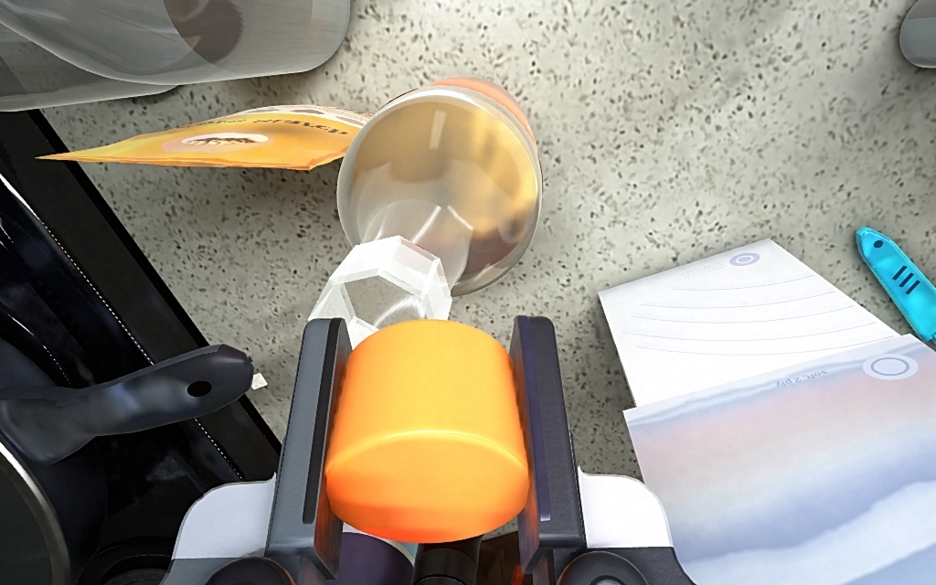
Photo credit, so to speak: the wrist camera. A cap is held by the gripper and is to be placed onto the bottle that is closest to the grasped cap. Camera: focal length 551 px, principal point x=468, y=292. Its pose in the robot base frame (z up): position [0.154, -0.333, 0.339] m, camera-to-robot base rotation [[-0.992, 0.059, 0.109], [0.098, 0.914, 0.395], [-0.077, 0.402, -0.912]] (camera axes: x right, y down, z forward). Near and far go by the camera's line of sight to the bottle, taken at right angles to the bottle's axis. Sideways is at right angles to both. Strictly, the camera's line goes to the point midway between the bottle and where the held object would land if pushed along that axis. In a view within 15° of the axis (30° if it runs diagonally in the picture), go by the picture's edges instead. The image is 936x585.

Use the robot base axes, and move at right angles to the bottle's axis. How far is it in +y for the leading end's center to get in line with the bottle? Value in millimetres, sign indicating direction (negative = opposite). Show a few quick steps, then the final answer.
Move right ≈ -12.6 mm, along [-0.90, 0.44, 0.00]
Move away from the camera ≈ -0.9 mm, along [0.44, 0.90, 0.00]
y: -12.6 × 0.44 + -0.9 × 0.9 = -6.4 mm
So: -6.4
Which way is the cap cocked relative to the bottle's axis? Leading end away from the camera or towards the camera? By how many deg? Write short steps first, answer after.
Leading end at x=430, y=378
20 mm back along its center line: x=428, y=480
If it were straight, that would be at x=411, y=453
The difference has a component of 24.6 px away from the camera
At about 5.28 px/mm, that's 24.6 / 5.28 = 4.7 mm
Its rear end leans asin(4.7 / 20) = 14° that way, so its leading end points towards the camera
So: Towards, 14°
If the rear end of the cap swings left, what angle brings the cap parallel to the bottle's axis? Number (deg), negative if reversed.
12
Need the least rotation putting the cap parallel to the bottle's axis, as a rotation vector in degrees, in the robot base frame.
[17, 5, 0]
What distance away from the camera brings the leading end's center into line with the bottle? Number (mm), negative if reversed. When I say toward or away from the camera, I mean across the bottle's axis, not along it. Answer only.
-0.9
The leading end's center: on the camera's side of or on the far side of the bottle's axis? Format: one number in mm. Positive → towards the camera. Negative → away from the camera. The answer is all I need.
-0.9
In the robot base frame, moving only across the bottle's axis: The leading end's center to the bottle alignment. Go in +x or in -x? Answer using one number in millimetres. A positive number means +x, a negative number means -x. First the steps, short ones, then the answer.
Move right ≈ -12.6 mm, along [-0.90, 0.44, 0.00]
Move away from the camera ≈ -0.9 mm, along [0.44, 0.90, 0.00]
x: -12.6 × -0.9 + -0.9 × 0.44 = 10.9 mm
So: 10.9
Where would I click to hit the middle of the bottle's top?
x=374, y=330
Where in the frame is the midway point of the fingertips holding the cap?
x=431, y=342
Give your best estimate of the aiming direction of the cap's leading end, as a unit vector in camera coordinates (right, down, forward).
[-0.04, -0.65, 0.76]
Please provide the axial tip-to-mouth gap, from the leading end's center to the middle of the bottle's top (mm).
7.8 mm
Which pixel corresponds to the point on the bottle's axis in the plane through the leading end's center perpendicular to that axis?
x=364, y=350
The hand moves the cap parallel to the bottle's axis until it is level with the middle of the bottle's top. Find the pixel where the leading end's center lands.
x=436, y=356
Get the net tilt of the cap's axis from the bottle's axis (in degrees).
18°
